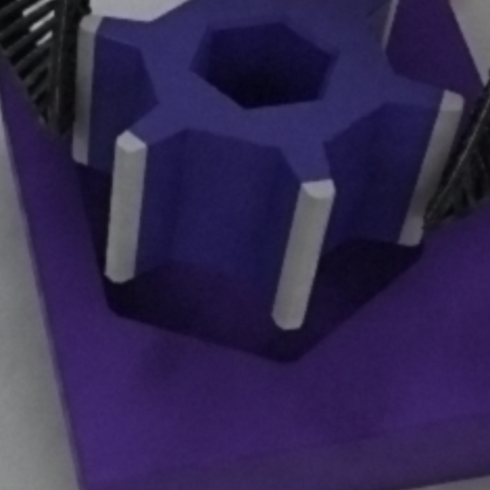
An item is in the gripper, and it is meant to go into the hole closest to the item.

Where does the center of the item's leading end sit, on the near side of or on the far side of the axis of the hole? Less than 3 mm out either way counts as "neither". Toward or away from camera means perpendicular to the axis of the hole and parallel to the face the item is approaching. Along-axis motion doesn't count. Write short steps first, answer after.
Bottom at (240, 194), hole at (243, 206)
Gap along the axis ≈ 14.3 mm
Pushed straight in, it lands at (236, 227)
Its miss has a component of 22.2 px to the near side
Scale that way ≈ 4.05 px/mm
Offset = 22.2 / 4.05 = 5.5 mm
Answer: near side

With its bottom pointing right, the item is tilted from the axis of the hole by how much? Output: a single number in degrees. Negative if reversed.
-2

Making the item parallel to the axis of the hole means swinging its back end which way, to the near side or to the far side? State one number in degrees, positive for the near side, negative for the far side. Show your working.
Bottom at (240, 194)
30 mm back along its center line: (259, 86)
If it were straight, that would be at (249, 115)
The difference has a component of 32.5 px to the far side
At about 4.44 px/mm, that's 32.5 / 4.44 = 7.3 mm
Its back end leans asin(7.3 / 30) = 14° that way, so its bottom points to the near side
Answer: 14
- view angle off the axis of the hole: 29°
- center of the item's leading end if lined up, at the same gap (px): (247, 172)
